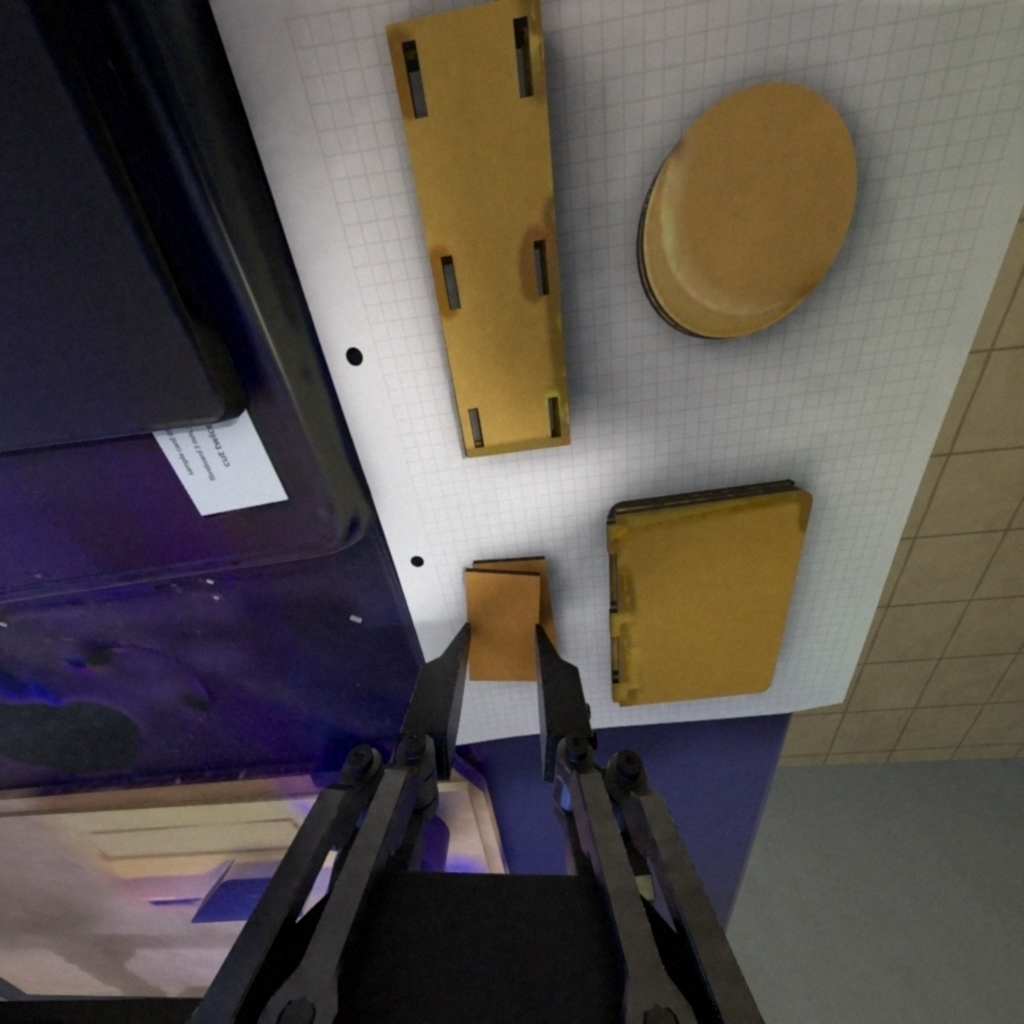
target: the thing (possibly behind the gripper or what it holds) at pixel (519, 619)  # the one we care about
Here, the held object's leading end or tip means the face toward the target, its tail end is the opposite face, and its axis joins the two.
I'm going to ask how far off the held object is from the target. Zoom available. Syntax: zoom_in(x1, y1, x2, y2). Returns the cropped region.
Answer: zoom_in(390, 510, 590, 710)
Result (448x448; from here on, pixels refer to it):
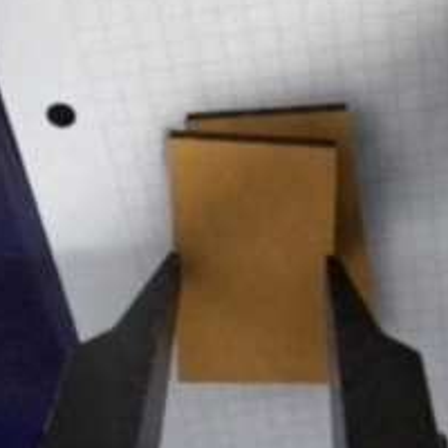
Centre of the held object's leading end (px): (256,262)
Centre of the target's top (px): (289,244)
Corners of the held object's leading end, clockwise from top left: (170,129), (345,133), (327,374), (179,370)
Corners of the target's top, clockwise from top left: (183,121), (357,104), (380,349), (230,362)
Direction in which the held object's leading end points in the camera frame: [0.01, -0.41, 0.91]
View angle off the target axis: 41°
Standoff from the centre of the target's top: 1.1 mm
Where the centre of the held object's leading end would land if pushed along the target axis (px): (256,258)
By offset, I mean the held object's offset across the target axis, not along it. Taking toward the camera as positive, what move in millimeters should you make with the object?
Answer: 3.7 mm
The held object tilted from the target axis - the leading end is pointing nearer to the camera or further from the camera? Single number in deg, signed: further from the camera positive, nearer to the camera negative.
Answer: 0
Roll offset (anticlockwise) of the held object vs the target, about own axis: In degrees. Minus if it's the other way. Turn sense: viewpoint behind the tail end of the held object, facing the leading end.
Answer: -8
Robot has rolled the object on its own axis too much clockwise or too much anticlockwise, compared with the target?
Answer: clockwise
